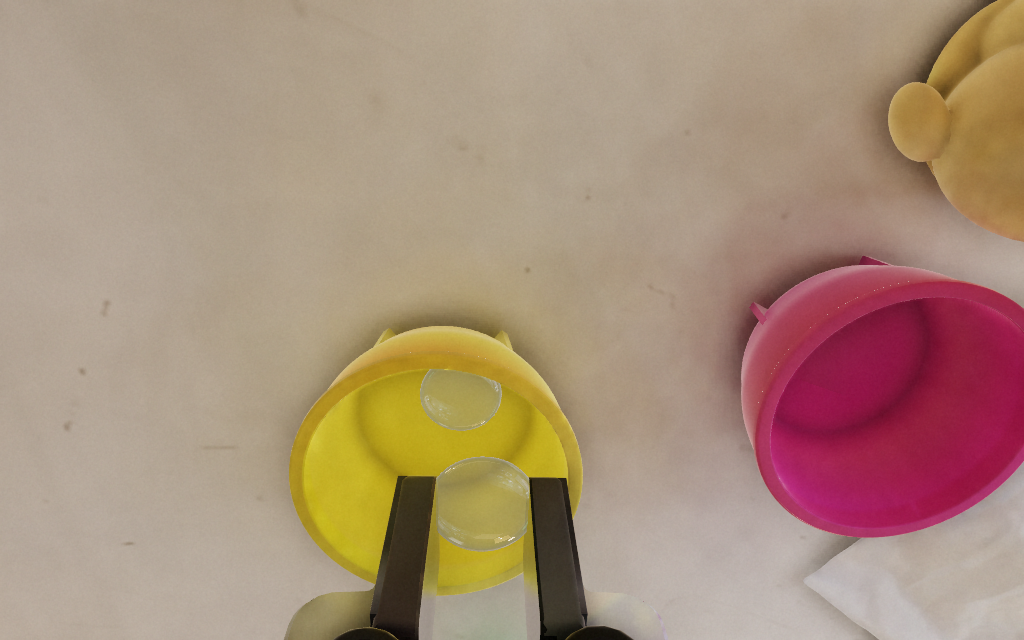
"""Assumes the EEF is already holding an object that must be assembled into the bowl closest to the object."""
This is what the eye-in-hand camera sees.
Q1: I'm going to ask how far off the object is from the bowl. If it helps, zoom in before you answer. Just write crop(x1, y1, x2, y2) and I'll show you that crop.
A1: crop(230, 60, 810, 640)
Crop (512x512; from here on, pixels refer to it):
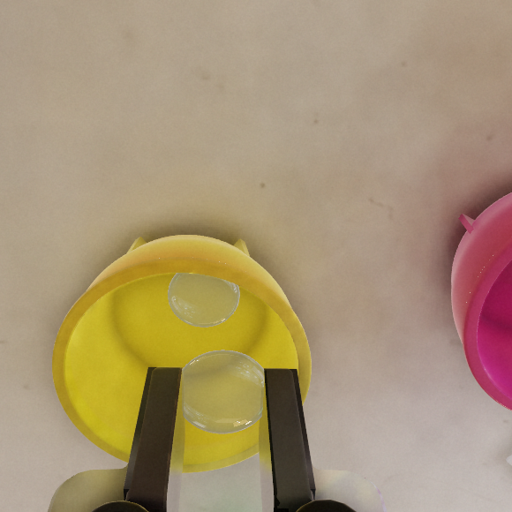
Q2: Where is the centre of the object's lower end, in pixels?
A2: [223, 383]
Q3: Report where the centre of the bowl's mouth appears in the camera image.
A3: [182, 376]
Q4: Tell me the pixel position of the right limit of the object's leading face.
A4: [268, 385]
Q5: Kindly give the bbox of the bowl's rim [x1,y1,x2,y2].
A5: [64, 273, 298, 464]
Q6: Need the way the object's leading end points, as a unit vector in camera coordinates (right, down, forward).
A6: [-0.02, -0.40, 0.91]
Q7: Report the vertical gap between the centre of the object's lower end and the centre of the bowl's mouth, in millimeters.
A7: 5.9 mm
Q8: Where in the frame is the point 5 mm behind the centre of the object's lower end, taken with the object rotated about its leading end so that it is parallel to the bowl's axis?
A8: [223, 398]
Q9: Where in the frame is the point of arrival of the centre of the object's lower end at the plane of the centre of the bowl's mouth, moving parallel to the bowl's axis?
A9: [223, 367]
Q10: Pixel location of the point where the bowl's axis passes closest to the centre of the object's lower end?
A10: [181, 393]
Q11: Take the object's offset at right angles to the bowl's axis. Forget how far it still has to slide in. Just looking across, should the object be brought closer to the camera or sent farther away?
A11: farther away
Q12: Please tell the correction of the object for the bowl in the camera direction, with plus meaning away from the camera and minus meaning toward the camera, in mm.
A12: +2.9 mm
